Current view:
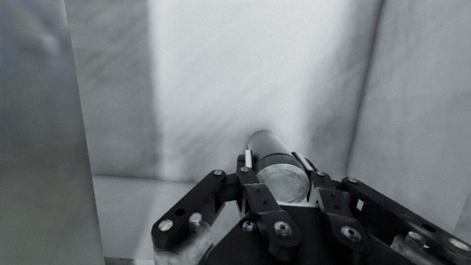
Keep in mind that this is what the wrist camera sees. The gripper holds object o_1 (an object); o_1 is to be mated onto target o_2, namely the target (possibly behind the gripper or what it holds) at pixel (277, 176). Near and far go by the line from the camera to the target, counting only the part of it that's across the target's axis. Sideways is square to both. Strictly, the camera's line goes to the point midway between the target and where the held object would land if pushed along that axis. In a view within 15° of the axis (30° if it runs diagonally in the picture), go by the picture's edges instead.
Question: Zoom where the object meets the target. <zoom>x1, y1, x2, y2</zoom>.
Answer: <zoom>210, 110, 320, 220</zoom>
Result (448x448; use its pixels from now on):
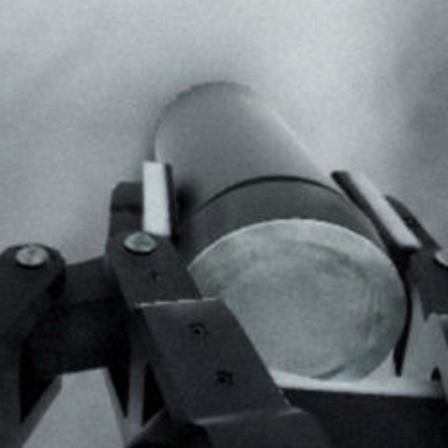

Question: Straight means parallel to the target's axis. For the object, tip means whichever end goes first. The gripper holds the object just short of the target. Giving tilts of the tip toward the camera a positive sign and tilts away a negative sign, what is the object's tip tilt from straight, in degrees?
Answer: +9°

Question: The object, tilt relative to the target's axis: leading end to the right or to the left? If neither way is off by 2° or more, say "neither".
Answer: Right

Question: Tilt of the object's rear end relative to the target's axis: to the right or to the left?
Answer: Left

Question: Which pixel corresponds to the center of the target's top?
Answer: (274, 270)

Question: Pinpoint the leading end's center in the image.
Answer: (274, 272)

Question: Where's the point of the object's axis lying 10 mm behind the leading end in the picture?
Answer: (283, 307)

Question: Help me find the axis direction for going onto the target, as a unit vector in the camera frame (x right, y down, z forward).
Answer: [0.04, -0.22, 0.97]

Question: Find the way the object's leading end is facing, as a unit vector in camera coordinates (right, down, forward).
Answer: [0.06, -0.40, 0.92]

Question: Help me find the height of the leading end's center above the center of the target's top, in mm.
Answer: 4.8

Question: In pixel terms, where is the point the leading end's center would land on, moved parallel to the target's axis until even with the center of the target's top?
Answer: (269, 260)

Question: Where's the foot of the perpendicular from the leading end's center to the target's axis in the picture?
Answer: (279, 282)

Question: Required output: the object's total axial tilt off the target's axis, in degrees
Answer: 11
